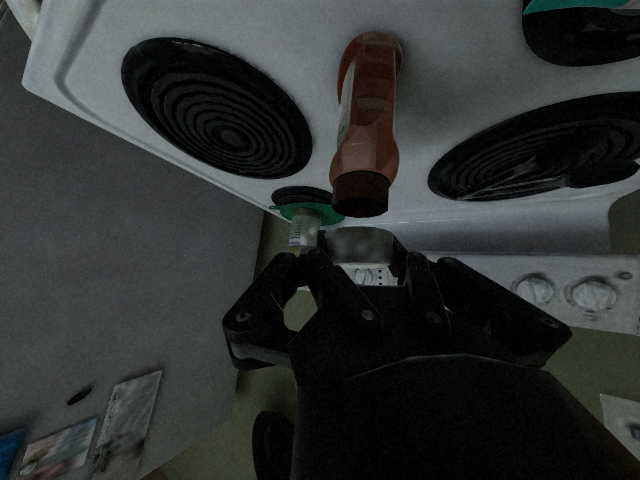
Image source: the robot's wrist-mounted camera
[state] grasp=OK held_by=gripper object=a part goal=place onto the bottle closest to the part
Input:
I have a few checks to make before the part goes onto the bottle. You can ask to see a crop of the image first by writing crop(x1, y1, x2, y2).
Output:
crop(300, 170, 430, 300)
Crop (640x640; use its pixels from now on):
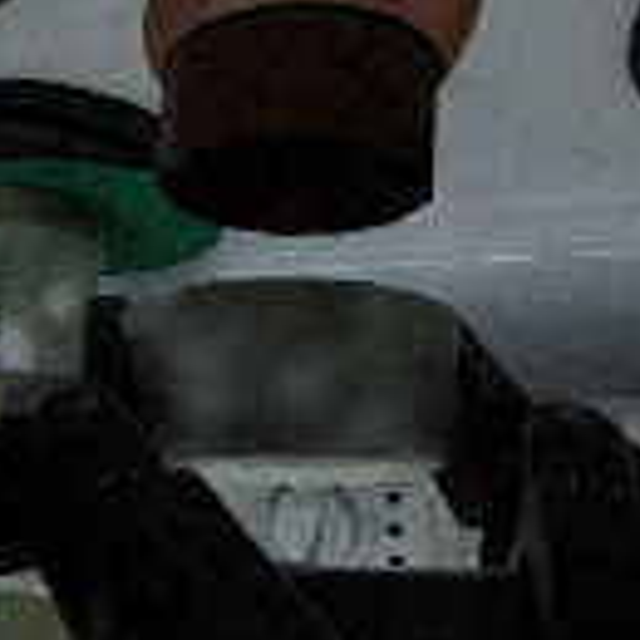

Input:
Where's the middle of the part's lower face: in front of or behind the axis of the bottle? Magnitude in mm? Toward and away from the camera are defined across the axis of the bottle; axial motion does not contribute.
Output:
Hard to tell from this view: somewhere between 6.0 mm in front and 4.0 mm behind. A closer look or another angle would help.

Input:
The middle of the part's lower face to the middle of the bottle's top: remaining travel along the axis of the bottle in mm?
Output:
24.8 mm

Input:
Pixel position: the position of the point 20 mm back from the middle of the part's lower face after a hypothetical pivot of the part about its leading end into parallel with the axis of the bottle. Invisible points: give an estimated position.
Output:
(275, 446)

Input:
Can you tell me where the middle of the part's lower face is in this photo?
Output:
(282, 325)

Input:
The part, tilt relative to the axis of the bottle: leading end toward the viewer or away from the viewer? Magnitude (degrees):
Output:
away, 0.9°

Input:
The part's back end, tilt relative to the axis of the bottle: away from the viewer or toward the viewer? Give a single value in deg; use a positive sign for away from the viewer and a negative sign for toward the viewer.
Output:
-0.9

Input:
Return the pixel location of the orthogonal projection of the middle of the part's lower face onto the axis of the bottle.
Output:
(283, 330)

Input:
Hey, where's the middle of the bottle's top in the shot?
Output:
(292, 191)

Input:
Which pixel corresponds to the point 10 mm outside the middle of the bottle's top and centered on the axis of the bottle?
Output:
(288, 246)

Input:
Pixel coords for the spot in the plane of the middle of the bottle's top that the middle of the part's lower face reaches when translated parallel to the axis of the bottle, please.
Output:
(291, 185)

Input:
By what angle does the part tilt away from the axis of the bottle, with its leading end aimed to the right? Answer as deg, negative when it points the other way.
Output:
-3.5

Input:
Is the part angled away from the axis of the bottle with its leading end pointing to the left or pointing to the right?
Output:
left

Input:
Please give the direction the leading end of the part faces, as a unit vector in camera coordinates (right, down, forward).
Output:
[0.05, -0.97, 0.23]
